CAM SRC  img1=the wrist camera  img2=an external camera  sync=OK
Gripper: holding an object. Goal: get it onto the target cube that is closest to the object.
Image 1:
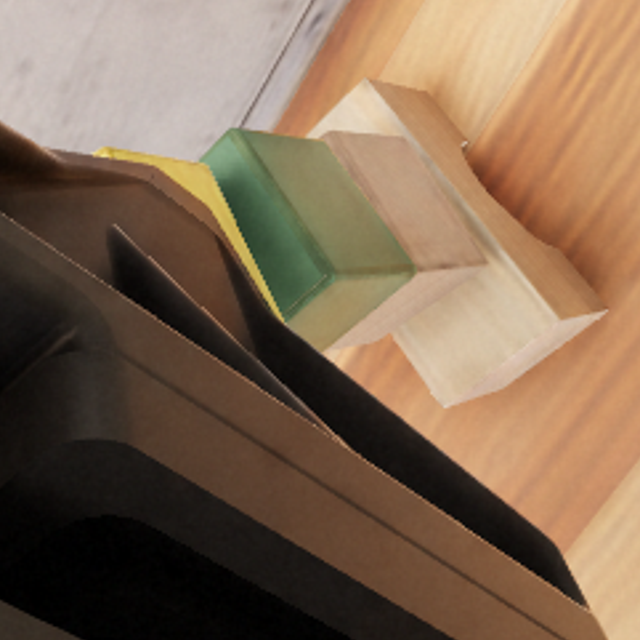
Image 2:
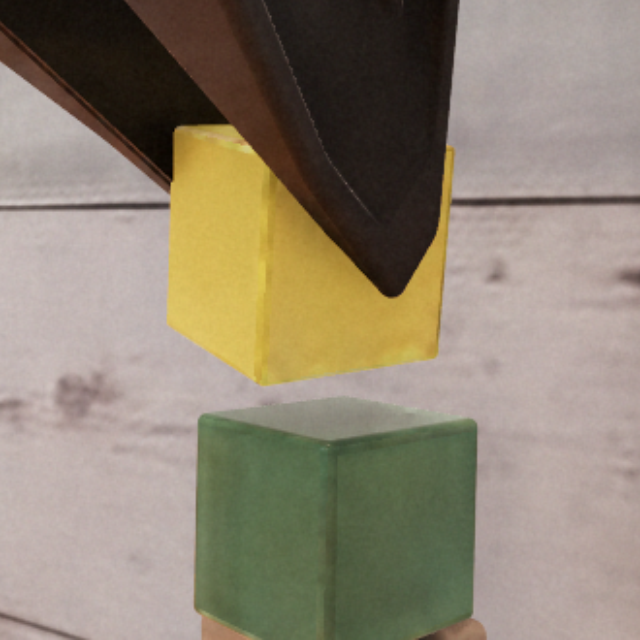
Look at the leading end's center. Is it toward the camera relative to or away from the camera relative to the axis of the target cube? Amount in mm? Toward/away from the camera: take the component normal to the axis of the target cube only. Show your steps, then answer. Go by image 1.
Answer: Image 1: leading end at (171, 292), target cube at (220, 253)
Image 2: leading end at (299, 343), target cube at (337, 415)
Let g be the gap along the axis, d the offset away from image 1's camera, and s the offset downward in image 1
s ≈ 5.3 mm
In image 1 it looks 7.5 mm out along the axis: 0.59 g + 0.81 d - 0.02 s = 7.5
In image 2 it looks 10.0 mm out along the axis: 0.99 g + 0.17 d - 0.03 s = 10.0
Solving: g = 9.9 mm, d = 2.2 mm
Answer: away, 2.2 mm

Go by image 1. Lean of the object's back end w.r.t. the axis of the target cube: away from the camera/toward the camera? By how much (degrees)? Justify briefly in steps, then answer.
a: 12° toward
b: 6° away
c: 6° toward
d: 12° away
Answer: Leading end at (171, 292)
10 mm back along its center line: (139, 295)
If it were straight, that would be at (127, 296)
The difference has a component of 11.0 px toward the camera
At about 5.36 px/mm, that's 11.0 / 5.36 = 2.1 mm
Its back end leans asin(2.1 / 10) = 12° that way, so its leading end points away from the camera
Answer: a

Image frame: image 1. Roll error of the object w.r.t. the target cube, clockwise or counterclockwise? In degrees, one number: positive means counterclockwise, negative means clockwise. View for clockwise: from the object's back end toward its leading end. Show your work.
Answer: Across its leading end, its midline runs from (132, 206) to (213, 384)
Matched to the target cube, that would run from (121, 214) to (226, 376)
So it's rolled about 9° clockwise
Answer: -9
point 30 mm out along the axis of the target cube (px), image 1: (88, 258)
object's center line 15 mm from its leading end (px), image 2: (304, 240)
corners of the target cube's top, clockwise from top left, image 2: (192, 412), (344, 393), (483, 417), (328, 444)
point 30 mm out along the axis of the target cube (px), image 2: (341, 203)
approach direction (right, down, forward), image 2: [-0.02, 1.00, 0.00]
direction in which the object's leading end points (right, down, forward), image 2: [-0.06, 0.98, 0.20]
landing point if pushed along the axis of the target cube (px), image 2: (298, 412)
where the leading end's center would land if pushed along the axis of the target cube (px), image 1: (211, 289)
